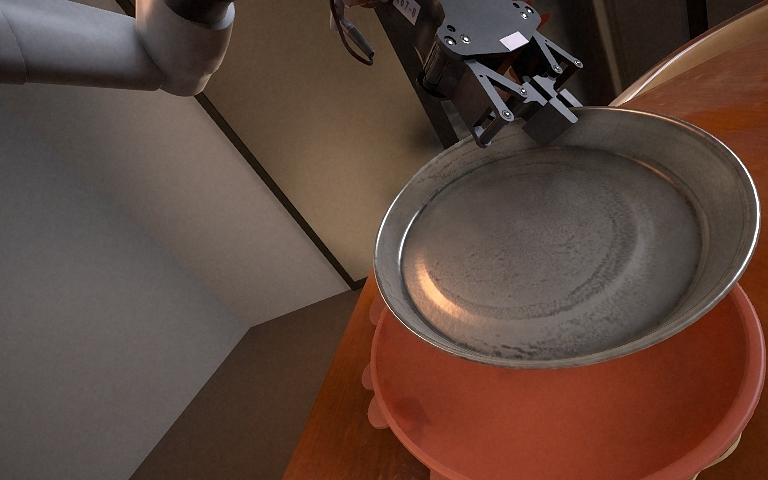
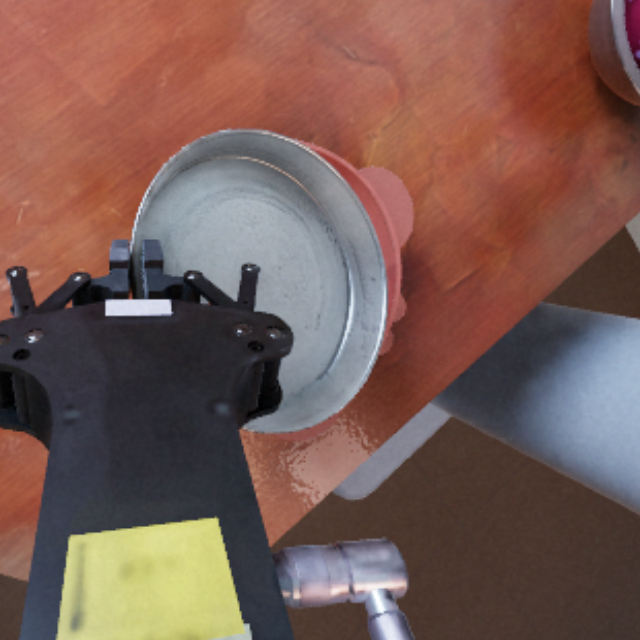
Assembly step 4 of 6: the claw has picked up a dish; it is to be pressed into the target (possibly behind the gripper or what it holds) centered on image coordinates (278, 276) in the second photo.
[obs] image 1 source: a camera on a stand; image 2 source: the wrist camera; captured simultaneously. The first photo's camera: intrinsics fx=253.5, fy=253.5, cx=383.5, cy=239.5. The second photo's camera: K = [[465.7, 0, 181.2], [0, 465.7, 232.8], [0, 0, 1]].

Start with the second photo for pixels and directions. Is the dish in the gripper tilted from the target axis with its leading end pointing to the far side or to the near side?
Near side
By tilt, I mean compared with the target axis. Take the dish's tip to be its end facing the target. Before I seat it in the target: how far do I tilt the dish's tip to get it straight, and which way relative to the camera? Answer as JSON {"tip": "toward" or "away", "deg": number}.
{"tip": "away", "deg": 8}
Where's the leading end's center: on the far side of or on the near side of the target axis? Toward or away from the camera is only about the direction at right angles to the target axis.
Near side
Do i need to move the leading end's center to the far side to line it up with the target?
Yes
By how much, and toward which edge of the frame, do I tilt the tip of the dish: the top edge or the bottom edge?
17° toward the top edge
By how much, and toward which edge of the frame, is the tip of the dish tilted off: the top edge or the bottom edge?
17° toward the bottom edge
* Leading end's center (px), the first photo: (508, 232)
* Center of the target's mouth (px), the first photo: (496, 300)
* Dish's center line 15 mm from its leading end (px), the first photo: (501, 213)
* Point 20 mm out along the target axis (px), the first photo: (481, 272)
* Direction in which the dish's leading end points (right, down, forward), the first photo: [0.52, 0.59, 0.62]
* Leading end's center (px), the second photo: (251, 276)
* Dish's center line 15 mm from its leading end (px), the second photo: (268, 272)
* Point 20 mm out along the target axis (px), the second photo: (294, 281)
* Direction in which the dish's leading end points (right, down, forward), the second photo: [-0.41, 0.22, 0.89]
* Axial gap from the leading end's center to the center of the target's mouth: 25 mm
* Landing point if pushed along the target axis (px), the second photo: (235, 271)
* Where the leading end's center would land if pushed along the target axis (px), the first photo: (524, 267)
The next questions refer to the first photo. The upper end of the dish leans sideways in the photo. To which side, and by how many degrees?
Right, 2°
